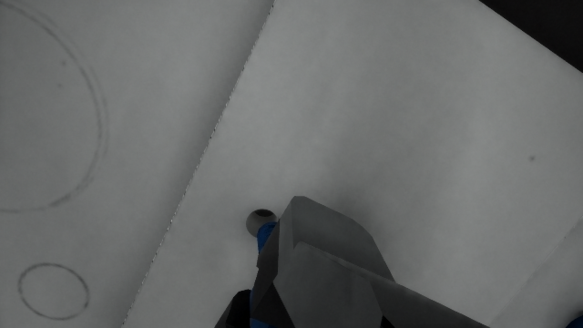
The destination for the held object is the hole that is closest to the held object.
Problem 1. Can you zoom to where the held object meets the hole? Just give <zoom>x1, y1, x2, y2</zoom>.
<zoom>220, 170, 320, 270</zoom>
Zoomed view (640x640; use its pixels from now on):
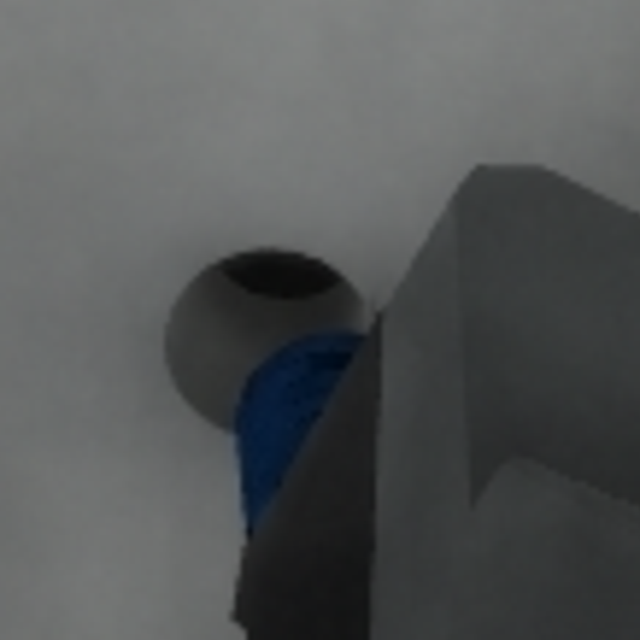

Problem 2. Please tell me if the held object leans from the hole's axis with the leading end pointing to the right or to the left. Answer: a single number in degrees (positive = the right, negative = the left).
-8

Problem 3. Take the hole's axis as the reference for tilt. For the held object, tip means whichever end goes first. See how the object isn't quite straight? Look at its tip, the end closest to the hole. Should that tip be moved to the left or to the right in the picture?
Right

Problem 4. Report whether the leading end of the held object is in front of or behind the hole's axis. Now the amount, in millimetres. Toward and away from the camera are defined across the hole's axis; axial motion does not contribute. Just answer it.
behind, 1.3 mm

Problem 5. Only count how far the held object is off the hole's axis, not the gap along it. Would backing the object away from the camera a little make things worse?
Yes
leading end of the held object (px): [331, 407]
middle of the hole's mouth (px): [270, 347]
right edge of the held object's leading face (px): [427, 406]
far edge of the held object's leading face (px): [321, 487]
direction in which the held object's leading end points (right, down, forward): [-0.16, -0.38, 0.91]
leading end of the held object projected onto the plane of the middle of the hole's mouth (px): [332, 380]
